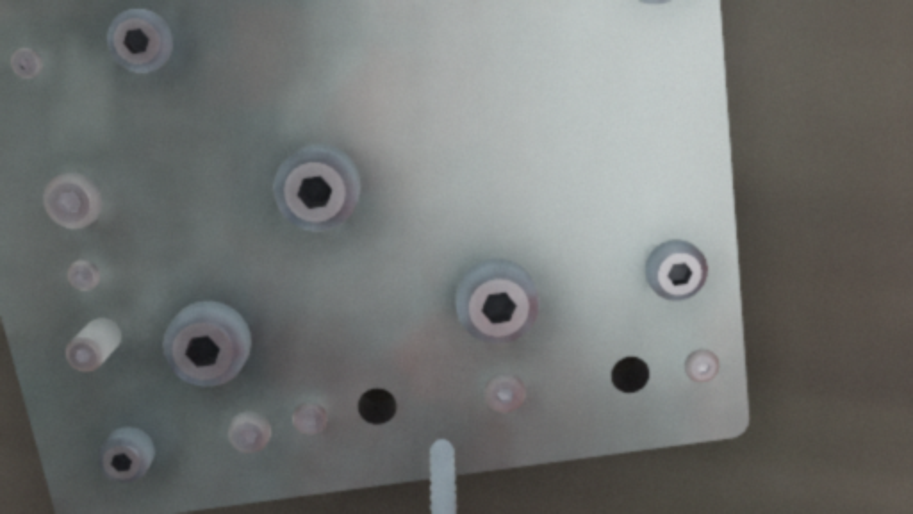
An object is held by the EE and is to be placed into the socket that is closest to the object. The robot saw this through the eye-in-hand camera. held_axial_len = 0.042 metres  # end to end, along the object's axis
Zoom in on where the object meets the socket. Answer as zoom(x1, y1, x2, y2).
zoom(300, 264, 550, 514)
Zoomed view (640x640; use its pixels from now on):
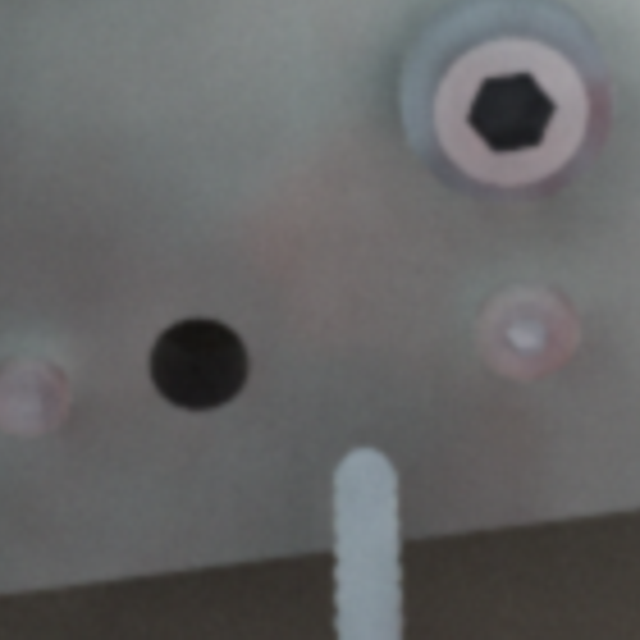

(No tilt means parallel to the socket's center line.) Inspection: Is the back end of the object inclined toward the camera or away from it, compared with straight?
The back end is inclined 11° away from the camera.

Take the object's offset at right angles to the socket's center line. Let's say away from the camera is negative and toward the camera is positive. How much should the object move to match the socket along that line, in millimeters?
-4 mm

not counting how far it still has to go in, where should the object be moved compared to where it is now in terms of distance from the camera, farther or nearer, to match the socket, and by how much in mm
farther, 4 mm

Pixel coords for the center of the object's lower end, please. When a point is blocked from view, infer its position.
(365, 469)

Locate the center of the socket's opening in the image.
(199, 364)

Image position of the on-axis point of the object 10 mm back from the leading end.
(368, 594)

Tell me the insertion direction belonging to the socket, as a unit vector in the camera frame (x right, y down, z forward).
[-0.03, -0.25, 0.97]

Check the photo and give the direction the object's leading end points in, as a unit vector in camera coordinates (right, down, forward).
[-0.03, -0.44, 0.90]

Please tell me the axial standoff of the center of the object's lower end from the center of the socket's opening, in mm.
23

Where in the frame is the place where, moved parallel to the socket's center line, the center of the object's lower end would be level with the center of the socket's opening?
(358, 306)

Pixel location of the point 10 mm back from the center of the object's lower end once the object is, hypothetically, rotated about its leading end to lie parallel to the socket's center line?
(368, 559)

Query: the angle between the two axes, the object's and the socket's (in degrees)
11
